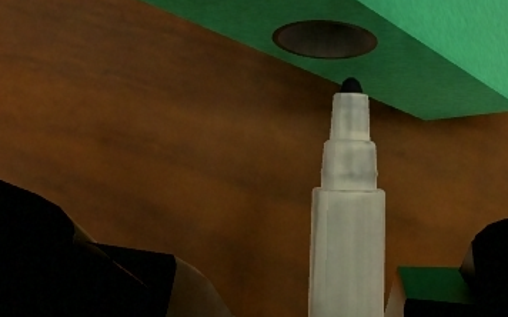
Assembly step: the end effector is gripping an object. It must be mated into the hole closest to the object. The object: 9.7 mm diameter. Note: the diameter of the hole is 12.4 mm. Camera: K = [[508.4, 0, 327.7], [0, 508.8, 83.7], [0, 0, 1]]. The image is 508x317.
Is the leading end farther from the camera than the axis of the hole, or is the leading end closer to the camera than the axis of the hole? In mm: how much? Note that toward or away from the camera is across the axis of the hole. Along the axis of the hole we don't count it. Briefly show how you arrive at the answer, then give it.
Leading end at (351, 77), hole at (324, 41)
Gap along the axis ≈ 3.9 mm
Pushed straight in, it lands at (352, 51)
Its miss has a component of 8.5 px farther from the camera
Scale that way ≈ 2.62 px/mm
Offset = 8.5 / 2.62 = 3.2 mm
So: 3.2 mm farther
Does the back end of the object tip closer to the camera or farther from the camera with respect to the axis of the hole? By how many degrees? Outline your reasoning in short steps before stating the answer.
If it were straight, the object would be seen about 73° from end-on
It's seen about 81° from end-on
Its back end leans 81 - 73 = 8° farther from the camera, so its leading end points closer to the camera
So: 8° farther
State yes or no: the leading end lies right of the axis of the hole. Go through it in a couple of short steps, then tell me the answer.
Leading end at (351, 77), hole at (324, 41)
Gap along the axis ≈ 3.9 mm
Pushed straight in, it lands at (352, 51)
Its miss has a component of 27.9 px right
Scale that way ≈ 7.3 px/mm
Offset = 27.9 / 7.3 = 3.8 mm
So: yes
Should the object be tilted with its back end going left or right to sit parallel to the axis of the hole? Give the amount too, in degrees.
1° left
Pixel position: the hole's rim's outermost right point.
(371, 43)
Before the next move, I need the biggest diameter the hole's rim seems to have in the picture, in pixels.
93
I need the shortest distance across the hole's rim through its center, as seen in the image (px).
34
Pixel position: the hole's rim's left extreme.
(278, 39)
